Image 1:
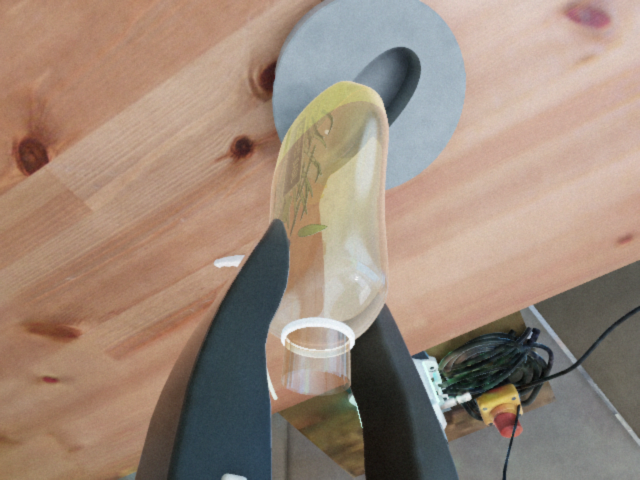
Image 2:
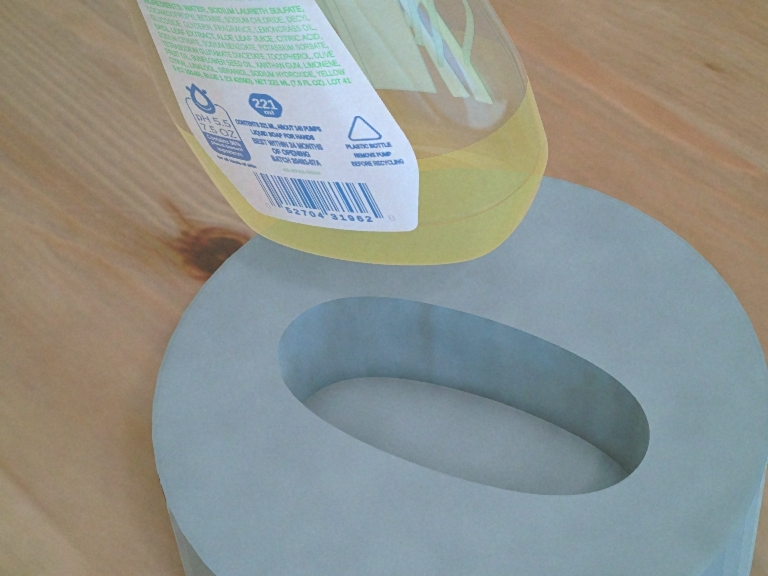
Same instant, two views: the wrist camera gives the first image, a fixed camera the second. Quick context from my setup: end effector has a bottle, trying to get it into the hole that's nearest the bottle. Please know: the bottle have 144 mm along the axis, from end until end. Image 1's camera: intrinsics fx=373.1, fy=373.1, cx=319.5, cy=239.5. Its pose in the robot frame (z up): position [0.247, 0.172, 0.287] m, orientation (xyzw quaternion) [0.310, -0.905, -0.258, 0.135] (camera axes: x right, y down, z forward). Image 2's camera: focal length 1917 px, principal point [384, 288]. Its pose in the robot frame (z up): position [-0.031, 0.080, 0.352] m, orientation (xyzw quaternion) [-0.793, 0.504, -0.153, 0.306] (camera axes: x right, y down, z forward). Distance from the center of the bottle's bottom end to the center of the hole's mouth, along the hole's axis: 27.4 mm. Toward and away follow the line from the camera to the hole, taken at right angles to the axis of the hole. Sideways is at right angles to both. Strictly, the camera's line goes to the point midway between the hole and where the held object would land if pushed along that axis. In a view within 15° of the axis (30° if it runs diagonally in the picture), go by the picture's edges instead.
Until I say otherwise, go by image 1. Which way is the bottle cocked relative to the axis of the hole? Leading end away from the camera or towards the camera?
towards
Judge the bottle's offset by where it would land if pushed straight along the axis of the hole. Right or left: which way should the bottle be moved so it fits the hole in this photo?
right
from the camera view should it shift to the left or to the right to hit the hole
to the right
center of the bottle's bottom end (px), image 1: [327, 129]
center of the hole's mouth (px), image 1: [370, 106]
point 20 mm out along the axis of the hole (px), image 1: [376, 115]
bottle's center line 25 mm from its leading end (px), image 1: [325, 155]
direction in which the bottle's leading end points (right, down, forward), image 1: [0.05, -0.74, 0.67]
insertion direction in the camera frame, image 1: [-0.08, -0.55, 0.83]
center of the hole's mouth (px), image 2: [458, 391]
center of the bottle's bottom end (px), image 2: [390, 195]
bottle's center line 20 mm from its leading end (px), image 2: [355, 122]
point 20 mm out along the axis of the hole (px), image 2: [455, 327]
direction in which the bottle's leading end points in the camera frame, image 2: [0.33, 0.66, 0.68]
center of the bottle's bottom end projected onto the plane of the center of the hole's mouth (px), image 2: [398, 285]
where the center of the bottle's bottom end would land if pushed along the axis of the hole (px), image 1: [322, 116]
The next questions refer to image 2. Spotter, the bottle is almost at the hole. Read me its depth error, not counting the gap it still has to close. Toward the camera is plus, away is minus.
-28.3 mm
